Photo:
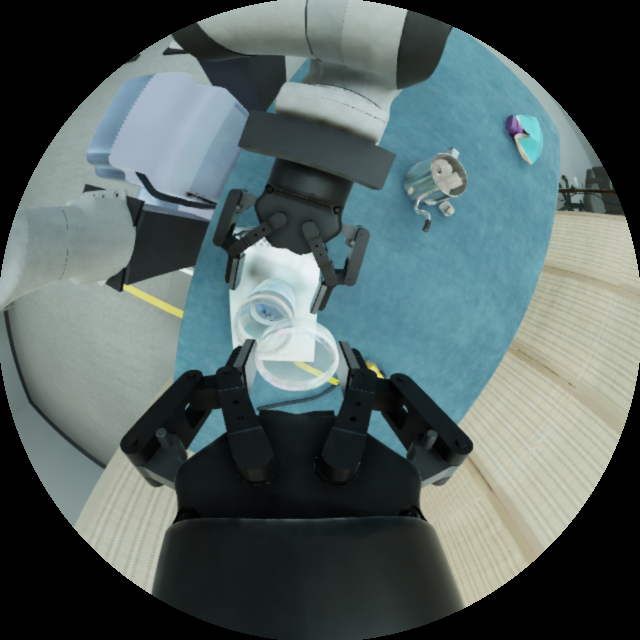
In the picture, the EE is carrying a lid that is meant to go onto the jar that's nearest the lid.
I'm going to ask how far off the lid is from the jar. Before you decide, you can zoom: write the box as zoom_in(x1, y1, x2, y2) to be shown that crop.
zoom_in(200, 220, 420, 440)
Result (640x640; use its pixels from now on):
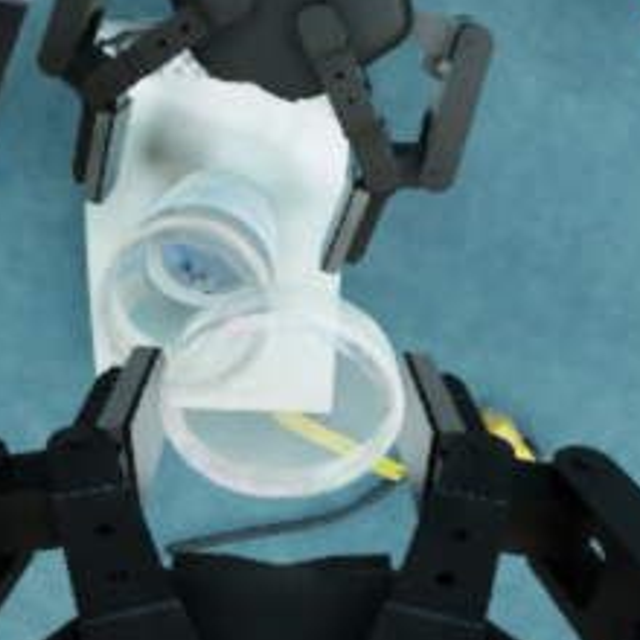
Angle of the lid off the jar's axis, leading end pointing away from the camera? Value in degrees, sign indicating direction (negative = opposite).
-10
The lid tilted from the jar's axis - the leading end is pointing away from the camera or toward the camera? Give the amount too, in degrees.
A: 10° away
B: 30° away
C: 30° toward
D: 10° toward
D
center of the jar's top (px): (179, 322)
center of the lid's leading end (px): (281, 387)
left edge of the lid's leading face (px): (166, 364)
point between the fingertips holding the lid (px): (281, 391)
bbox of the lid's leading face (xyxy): [165, 284, 398, 469]
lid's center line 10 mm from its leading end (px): (280, 414)
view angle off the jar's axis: 24°
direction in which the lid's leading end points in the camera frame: [-0.07, -0.49, 0.87]
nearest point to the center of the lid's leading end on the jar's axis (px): (155, 381)
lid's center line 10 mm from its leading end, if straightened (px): (281, 407)
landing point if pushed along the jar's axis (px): (282, 326)
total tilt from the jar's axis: 10°
